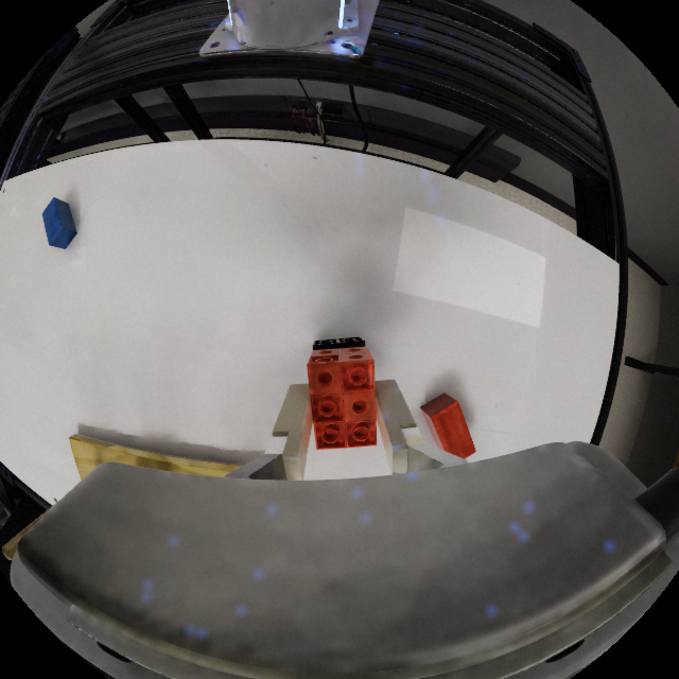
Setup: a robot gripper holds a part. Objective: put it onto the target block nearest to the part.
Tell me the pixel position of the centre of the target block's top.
(342, 380)
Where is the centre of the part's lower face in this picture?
(342, 386)
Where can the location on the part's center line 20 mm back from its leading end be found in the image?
(343, 396)
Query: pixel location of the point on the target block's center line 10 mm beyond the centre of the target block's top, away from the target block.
(343, 383)
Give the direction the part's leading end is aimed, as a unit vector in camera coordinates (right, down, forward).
[-0.01, -0.17, 0.98]
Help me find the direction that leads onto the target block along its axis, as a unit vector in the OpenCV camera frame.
[-0.06, -0.08, 1.00]
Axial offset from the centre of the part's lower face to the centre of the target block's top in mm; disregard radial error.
Unclear when looking along the axis: roughly 0 to 12 mm. A look from the side would help.
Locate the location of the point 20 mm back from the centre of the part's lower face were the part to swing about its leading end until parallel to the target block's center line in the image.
(344, 394)
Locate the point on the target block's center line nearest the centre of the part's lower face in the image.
(342, 382)
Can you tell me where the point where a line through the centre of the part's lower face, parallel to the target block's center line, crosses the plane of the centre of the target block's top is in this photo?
(342, 385)
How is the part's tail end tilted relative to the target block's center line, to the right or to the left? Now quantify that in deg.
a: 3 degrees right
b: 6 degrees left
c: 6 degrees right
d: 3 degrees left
d
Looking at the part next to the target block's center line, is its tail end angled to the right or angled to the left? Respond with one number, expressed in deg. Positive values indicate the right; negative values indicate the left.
-3
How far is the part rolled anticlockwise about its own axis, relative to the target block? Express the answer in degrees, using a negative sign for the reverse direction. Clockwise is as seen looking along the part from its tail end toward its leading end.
-1
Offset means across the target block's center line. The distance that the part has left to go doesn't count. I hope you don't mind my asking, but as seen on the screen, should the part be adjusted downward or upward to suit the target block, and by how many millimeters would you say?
Upward, 3.2 mm
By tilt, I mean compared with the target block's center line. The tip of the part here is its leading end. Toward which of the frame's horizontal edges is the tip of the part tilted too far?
Toward the top edge
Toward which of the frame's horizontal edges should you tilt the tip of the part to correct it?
Toward the bottom edge
